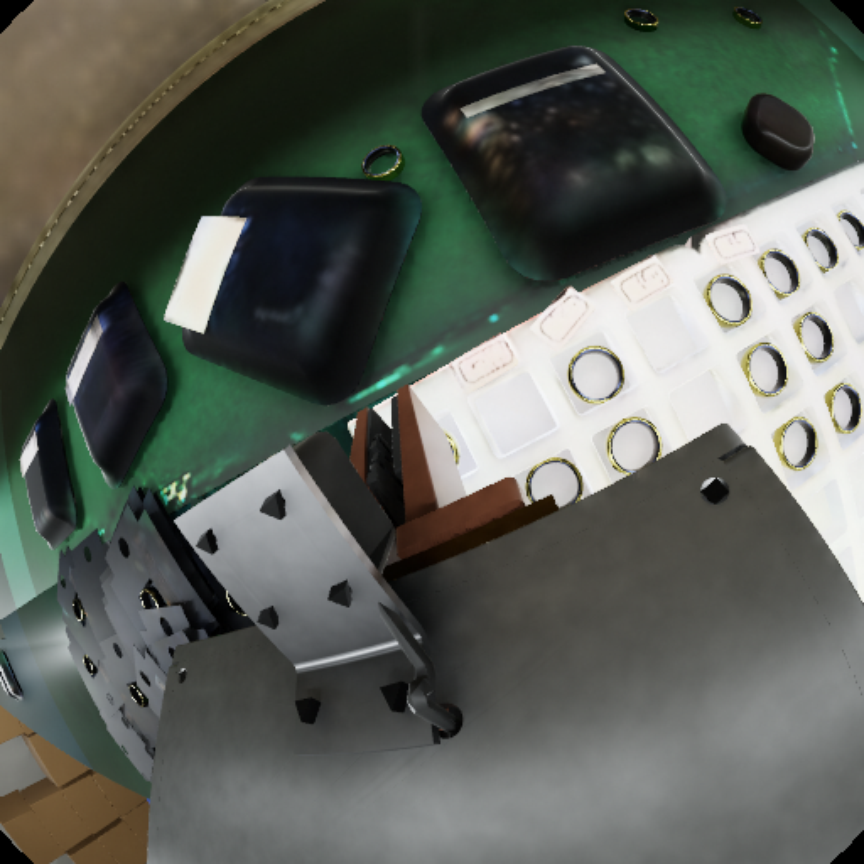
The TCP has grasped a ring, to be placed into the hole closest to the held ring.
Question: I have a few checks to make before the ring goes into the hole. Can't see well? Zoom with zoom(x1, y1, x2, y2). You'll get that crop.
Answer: zoom(350, 350, 520, 520)
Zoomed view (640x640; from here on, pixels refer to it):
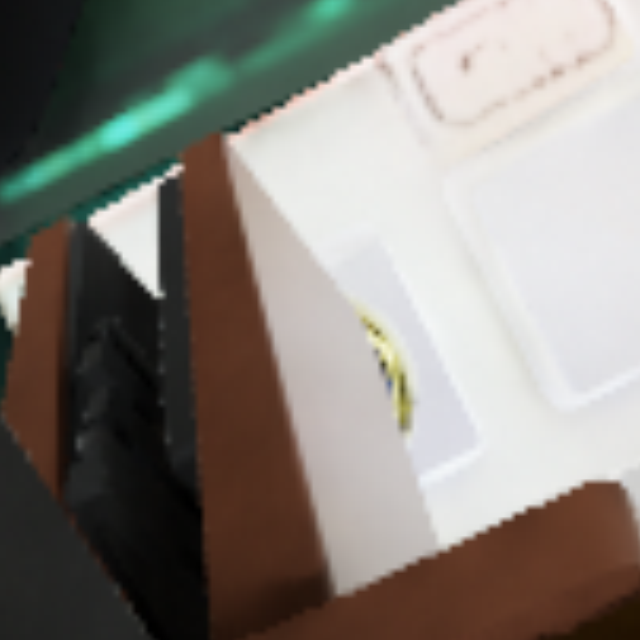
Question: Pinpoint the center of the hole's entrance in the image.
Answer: (317, 391)
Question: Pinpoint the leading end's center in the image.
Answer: (306, 394)
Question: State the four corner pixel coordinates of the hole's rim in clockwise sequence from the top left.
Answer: (157, 335), (370, 218), (487, 449), (265, 559)
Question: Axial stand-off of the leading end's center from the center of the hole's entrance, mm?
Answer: 7 mm
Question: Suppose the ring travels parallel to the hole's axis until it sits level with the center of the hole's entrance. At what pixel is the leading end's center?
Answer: (325, 391)
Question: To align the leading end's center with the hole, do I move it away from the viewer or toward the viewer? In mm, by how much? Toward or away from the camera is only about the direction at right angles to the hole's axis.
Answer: away, 1 mm
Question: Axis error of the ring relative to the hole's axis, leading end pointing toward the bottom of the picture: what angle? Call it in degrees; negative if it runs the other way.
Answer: -8.3
